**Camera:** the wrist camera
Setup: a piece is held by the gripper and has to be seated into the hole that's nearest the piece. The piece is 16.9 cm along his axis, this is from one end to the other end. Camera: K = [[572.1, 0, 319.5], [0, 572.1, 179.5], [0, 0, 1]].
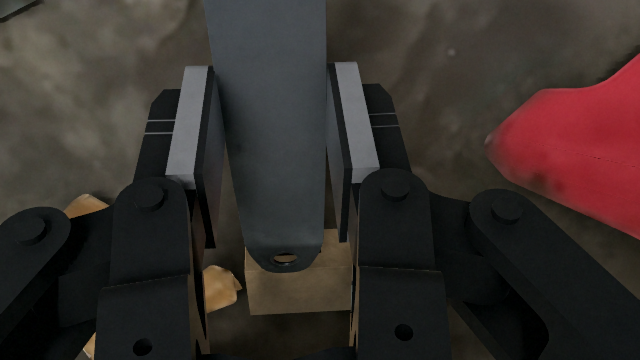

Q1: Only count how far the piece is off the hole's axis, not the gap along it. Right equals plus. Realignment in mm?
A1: 2.2 mm

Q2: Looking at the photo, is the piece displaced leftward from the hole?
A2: Yes

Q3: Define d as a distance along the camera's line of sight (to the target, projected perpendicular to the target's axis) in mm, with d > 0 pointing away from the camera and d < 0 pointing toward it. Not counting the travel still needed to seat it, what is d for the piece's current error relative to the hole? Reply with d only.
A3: -12.4

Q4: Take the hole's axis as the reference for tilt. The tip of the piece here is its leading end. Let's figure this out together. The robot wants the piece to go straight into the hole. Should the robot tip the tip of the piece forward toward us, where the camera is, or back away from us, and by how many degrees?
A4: Forward toward us, 9 degrees.

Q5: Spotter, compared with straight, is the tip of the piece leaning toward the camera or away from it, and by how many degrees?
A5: Away from the camera, 9°
